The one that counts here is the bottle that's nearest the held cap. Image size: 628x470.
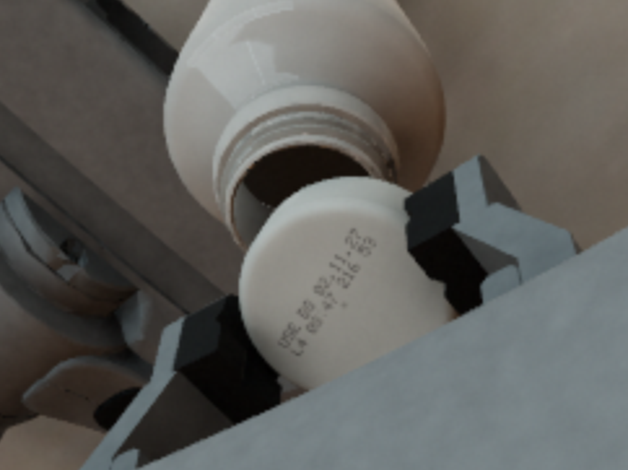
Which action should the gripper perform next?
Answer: Swing the held cap's tail end 12° right and 12° farther from the camera, pivoting on its leading end. Move the held cap 8.8 mm left. Then slide it straight on.
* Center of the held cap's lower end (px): (358, 278)
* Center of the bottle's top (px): (307, 212)
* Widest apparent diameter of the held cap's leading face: 213 px
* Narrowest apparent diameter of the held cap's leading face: 193 px
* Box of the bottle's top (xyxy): [224, 138, 390, 280]
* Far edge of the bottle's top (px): (312, 280)
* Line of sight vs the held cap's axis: 25°
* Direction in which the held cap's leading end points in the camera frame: [0.26, -0.20, 0.94]
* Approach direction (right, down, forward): [0.04, -0.40, 0.92]
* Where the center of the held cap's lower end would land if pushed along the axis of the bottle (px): (351, 207)
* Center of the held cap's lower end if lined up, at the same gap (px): (309, 283)
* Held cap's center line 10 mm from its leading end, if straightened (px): (361, 311)
